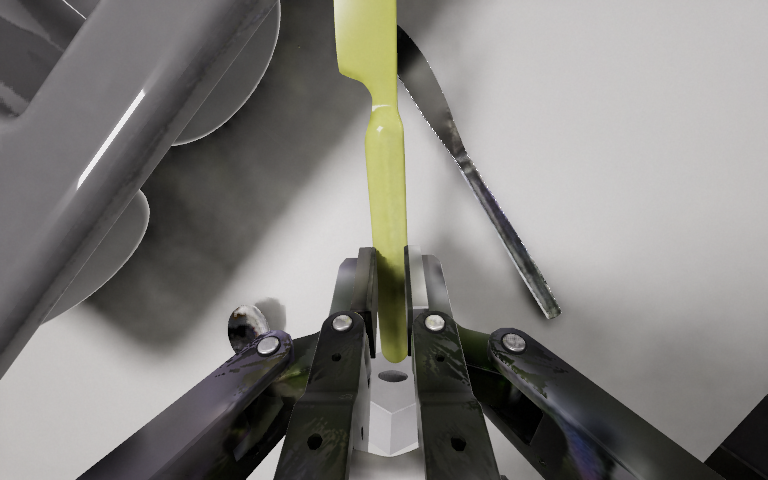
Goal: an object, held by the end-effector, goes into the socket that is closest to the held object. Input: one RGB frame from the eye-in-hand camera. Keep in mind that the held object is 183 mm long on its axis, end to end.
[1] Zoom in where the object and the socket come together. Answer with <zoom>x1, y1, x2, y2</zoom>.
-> <zoom>290, 240, 500, 450</zoom>
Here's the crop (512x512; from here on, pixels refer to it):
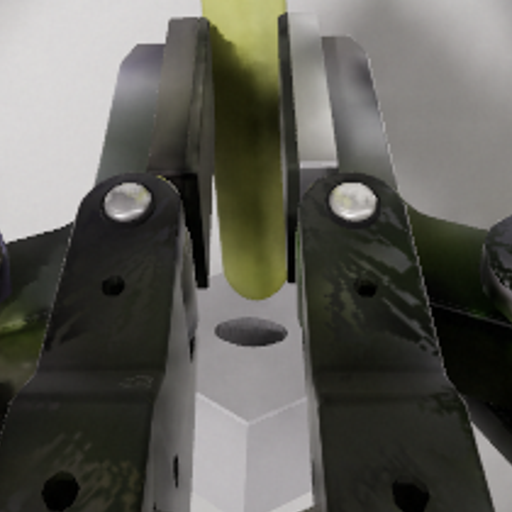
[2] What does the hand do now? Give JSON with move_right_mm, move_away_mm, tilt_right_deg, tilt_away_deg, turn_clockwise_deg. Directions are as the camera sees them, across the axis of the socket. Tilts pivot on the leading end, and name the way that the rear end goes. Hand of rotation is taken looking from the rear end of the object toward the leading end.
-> {"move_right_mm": -0.8, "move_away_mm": 9.3, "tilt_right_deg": 4, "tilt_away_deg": 3, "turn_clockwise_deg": 0}
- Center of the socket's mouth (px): (251, 331)
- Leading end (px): (257, 287)
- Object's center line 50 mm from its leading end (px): (245, 58)
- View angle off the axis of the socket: 45 deg
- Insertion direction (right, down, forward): [-0.02, 0.94, 0.35]
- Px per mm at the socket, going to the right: 4.7
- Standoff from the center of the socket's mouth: 20.1 mm
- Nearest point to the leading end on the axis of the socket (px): (254, 255)
